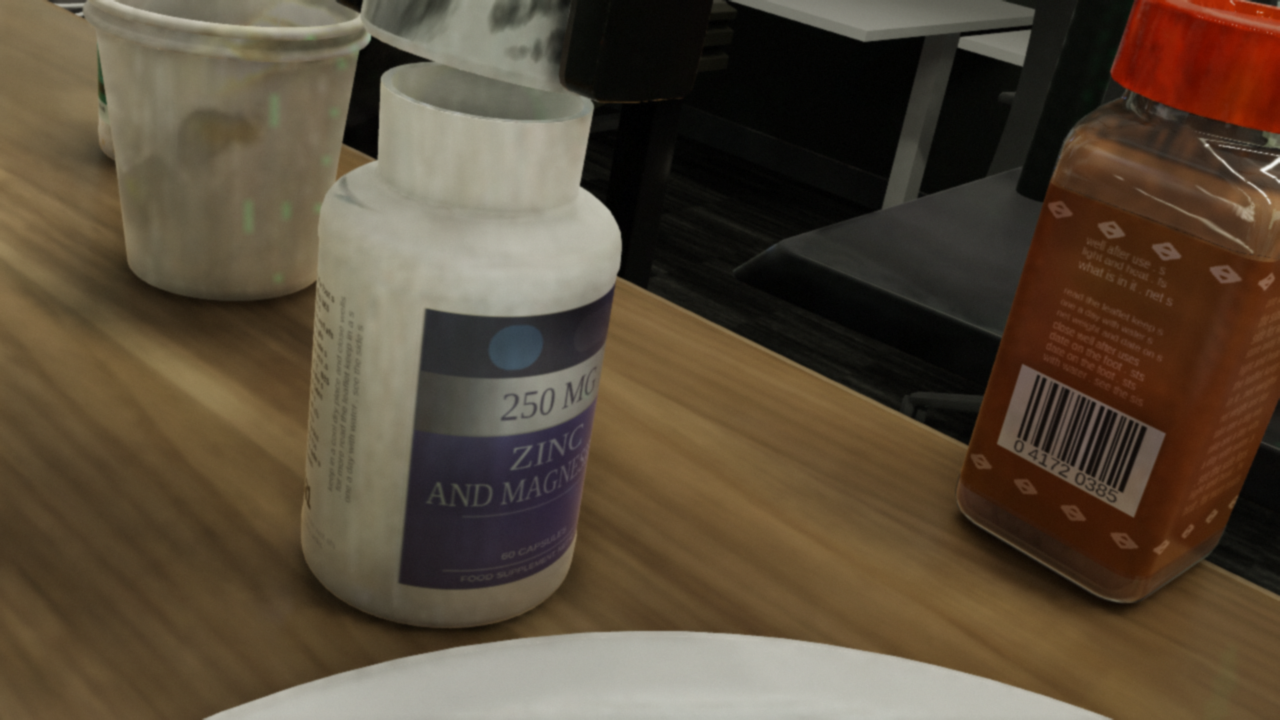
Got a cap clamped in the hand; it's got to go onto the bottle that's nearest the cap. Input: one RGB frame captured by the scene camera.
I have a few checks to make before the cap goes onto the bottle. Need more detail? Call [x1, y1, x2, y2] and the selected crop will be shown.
[360, 0, 830, 470]
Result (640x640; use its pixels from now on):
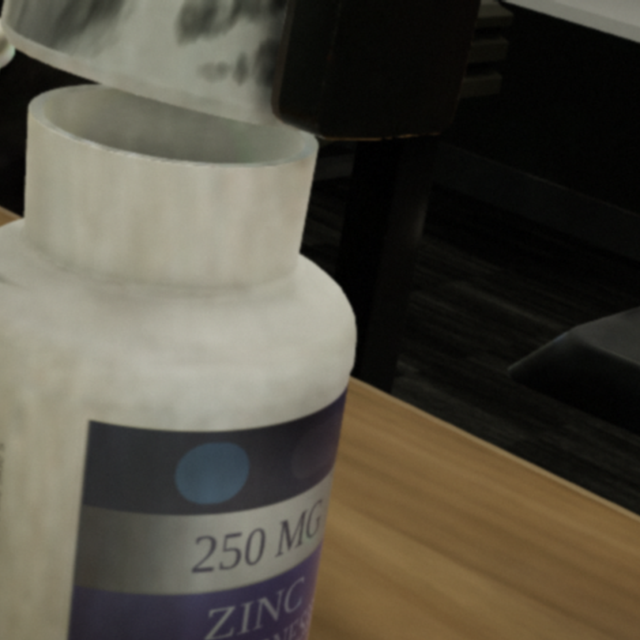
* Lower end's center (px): (179, 84)
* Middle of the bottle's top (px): (175, 122)
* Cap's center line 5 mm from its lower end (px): (190, 38)
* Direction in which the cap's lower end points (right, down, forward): [-0.26, 0.92, 0.30]
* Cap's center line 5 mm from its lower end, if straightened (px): (185, 37)
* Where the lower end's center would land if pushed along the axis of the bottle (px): (175, 122)
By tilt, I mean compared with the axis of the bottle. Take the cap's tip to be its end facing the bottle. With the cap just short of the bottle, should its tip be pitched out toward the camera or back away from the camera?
Back away from the camera
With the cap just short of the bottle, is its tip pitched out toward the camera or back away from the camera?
Out toward the camera
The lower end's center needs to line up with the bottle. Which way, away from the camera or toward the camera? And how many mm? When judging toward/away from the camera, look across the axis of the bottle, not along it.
Toward, 0.3 mm
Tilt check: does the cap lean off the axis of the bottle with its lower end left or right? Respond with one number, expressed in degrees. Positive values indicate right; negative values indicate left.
-7
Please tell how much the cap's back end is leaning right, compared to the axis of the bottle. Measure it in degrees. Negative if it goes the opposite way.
+7
